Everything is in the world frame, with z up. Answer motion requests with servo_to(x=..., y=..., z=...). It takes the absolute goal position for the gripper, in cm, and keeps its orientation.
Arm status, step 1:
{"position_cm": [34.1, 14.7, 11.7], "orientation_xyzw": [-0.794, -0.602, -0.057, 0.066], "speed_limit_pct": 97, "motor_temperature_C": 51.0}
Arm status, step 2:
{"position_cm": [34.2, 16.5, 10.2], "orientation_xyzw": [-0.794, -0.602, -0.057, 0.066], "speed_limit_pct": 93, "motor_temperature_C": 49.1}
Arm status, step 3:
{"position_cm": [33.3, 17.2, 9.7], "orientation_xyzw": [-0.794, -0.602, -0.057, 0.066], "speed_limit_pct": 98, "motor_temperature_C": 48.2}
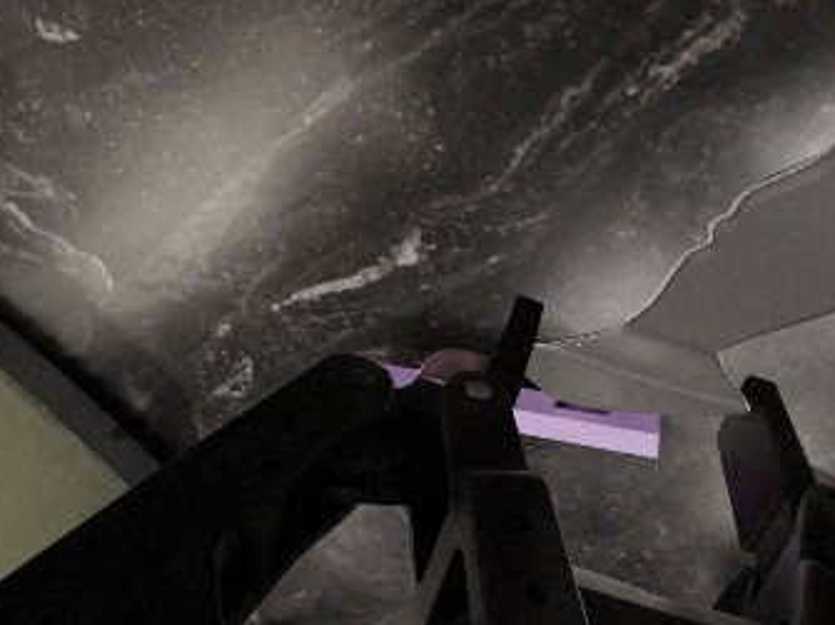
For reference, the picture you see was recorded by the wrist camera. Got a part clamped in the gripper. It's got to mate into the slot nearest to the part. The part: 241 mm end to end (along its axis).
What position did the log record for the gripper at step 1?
[34.1, 14.7, 11.7]
